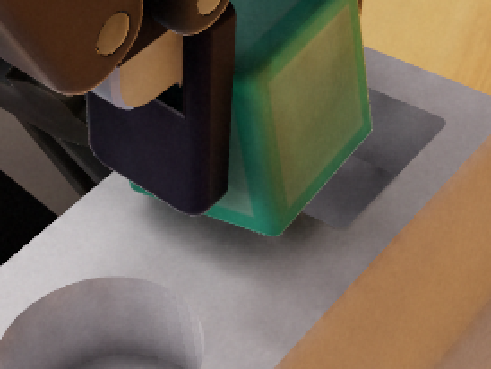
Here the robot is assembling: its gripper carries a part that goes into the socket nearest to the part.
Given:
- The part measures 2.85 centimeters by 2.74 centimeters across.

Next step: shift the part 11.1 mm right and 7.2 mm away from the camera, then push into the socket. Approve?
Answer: No. Swing the part's rear end 3° right and 3° towards the camera, pivoting on its leading end. Twist it 4° clockwise, as seen from its rear end. Then make that move, and slide it straight in.
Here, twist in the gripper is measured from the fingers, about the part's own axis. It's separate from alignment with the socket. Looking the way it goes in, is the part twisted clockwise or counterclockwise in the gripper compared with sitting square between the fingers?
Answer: It's twisted counterclockwise in the gripper.
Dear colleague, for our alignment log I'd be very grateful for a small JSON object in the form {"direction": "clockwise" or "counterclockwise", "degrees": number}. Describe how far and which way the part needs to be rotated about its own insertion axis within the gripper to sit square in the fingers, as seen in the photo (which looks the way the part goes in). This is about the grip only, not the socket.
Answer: {"direction": "clockwise", "degrees": 5}
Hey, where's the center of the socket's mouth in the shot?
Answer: x=323, y=140
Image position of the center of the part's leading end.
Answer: x=253, y=160
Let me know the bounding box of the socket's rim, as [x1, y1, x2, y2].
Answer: [193, 61, 450, 231]
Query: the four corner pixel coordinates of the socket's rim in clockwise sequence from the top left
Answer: x=193, y=160, x=305, y=61, x=450, y=120, x=343, y=231
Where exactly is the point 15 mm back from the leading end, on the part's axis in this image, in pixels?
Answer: x=239, y=81
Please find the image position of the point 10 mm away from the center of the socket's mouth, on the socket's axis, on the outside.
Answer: x=320, y=91
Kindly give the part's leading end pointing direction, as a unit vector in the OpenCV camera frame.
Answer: [0.09, 0.79, 0.60]
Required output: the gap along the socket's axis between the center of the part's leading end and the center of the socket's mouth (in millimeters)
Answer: 3.3 mm
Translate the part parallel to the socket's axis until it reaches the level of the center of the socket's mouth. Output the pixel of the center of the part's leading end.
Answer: x=255, y=176
